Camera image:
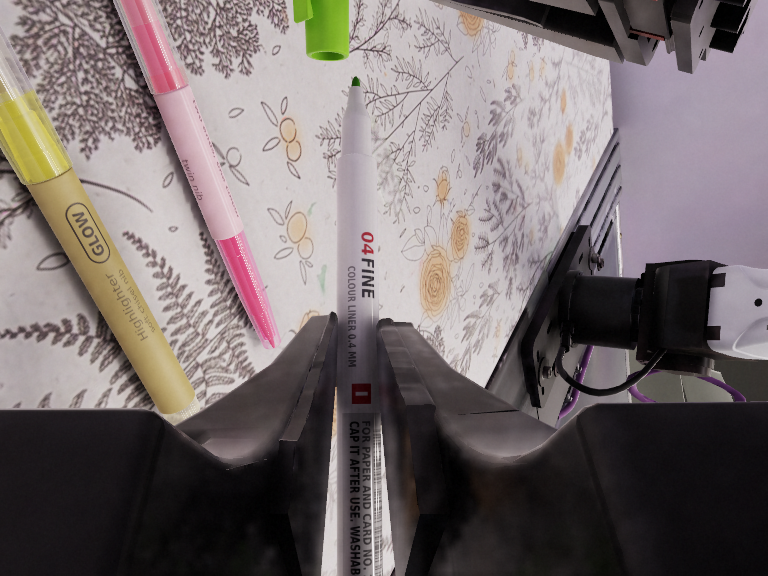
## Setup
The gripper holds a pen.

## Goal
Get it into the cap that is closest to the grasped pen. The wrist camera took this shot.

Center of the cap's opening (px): [327, 55]
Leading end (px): [355, 76]
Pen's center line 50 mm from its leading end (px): [357, 262]
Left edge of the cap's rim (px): [311, 55]
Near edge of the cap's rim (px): [327, 51]
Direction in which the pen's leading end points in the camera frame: [-0.02, -0.98, 0.20]
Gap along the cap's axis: 5.2 mm
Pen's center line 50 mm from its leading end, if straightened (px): [357, 267]
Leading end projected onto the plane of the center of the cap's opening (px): [355, 55]
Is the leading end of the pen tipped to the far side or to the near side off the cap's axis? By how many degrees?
Far side, 19°
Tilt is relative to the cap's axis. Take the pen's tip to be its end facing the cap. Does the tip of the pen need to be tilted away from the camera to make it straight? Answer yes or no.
no
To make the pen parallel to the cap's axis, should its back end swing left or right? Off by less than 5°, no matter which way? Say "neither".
neither
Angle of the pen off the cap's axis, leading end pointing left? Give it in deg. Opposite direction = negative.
0
